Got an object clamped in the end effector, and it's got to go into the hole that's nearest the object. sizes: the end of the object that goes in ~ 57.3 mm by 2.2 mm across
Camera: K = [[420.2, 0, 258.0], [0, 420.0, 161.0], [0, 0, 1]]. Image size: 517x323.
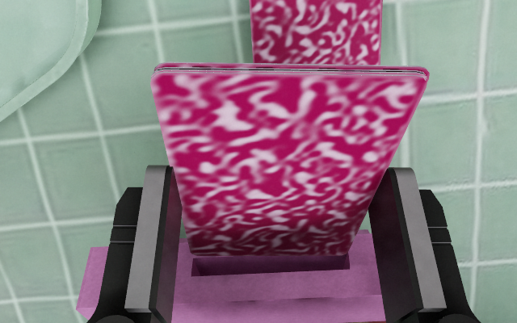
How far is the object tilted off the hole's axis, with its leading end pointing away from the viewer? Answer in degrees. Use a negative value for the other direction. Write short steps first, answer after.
Leading end at x=269, y=253
50 mm back along its center line: x=279, y=176
If it were straight, that would be at x=262, y=173
The difference has a component of 3.7 px toward the viewer
At about 2.97 px/mm, that's 3.7 / 2.97 = 1.2 mm
Its tail end leans asin(1.2 / 50) = 1° that way, so its leading end points away from the viewer
So: +1
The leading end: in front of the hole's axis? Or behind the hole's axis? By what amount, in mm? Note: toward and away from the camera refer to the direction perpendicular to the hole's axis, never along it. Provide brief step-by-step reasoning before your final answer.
Leading end at x=269, y=253, hole at x=270, y=263
Gap along the axis ≈ 13.9 mm
Pushed straight in, it lands at x=270, y=268
Its miss has a component of 5.3 px toward the viewer
Scale that way ≈ 2.38 px/mm
Offset = 5.3 / 2.38 = 2.2 mm
So: 2.2 mm in front
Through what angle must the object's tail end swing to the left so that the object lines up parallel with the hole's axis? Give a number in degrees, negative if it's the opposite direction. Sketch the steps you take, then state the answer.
Leading end at x=269, y=253
50 mm back along its center line: x=279, y=176
If it were straight, that would be at x=262, y=173
The difference has a component of 16.2 px to the right
At about 3.66 px/mm, that's 16.2 / 3.66 = 4.4 mm
Its tail end leans asin(4.4 / 50) = 5° that way, so its leading end points to the left
So: +5
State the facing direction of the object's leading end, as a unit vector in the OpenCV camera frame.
[-0.03, 0.60, 0.80]
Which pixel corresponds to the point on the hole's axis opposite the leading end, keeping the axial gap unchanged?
x=268, y=247
